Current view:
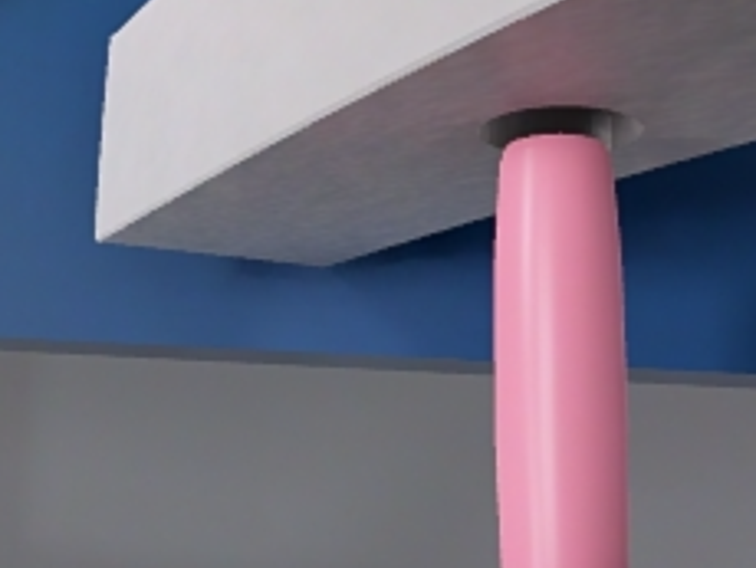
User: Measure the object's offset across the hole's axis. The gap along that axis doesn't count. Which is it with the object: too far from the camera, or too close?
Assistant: Too close to the camera, 4 mm.

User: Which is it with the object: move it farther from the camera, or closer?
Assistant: Move it farther from the camera, 4 mm.
